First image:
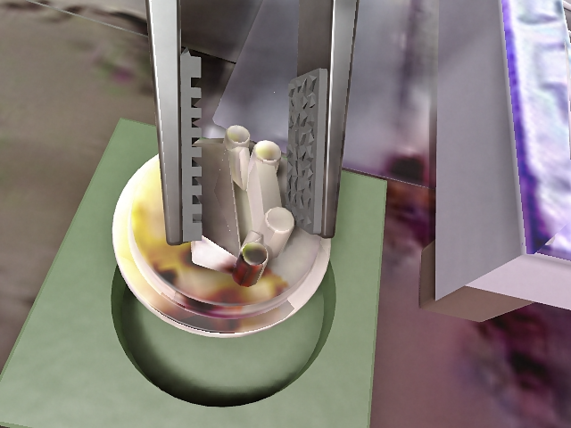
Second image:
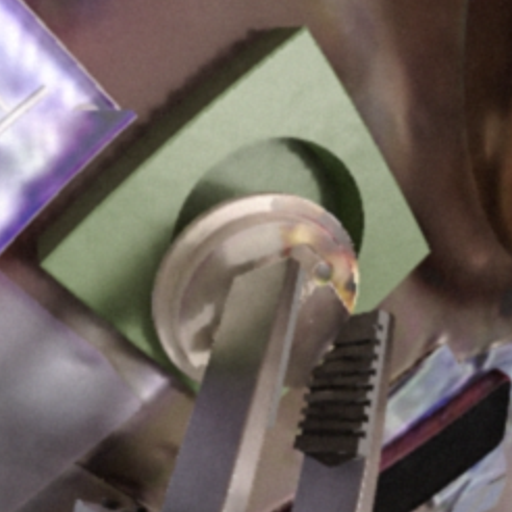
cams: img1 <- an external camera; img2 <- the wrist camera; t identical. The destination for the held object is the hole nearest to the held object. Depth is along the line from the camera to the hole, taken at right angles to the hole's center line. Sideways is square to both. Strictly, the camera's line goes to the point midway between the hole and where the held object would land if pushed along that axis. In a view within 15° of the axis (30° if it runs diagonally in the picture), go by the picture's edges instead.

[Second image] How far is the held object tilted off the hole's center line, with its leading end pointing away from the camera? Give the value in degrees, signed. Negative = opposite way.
5

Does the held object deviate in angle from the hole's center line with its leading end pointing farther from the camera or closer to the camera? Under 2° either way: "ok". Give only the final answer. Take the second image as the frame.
farther

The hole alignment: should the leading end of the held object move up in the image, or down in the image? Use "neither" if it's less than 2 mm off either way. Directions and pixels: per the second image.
up

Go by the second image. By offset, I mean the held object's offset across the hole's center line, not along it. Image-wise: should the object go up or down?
Up
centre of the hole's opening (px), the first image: [228, 285]
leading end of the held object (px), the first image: [226, 231]
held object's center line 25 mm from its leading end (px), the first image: [238, 190]
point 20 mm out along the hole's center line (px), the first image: [230, 264]
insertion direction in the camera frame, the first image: [-0.15, 0.44, 0.89]
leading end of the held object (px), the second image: [258, 295]
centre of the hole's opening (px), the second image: [275, 246]
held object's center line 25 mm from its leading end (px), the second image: [289, 333]
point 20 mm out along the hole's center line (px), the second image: [307, 269]
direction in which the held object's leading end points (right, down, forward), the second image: [-0.31, -0.42, 0.85]
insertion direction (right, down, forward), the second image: [-0.40, -0.43, 0.81]
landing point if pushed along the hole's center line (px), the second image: [248, 286]
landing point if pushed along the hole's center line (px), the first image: [226, 239]

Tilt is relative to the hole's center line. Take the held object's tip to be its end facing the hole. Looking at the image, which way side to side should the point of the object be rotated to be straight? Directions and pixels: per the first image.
Right

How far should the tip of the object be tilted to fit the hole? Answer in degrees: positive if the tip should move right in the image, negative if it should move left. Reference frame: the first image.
+5°

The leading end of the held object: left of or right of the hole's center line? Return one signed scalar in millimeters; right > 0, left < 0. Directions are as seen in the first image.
-2.0

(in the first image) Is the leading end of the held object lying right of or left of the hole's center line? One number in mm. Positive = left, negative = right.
2.0
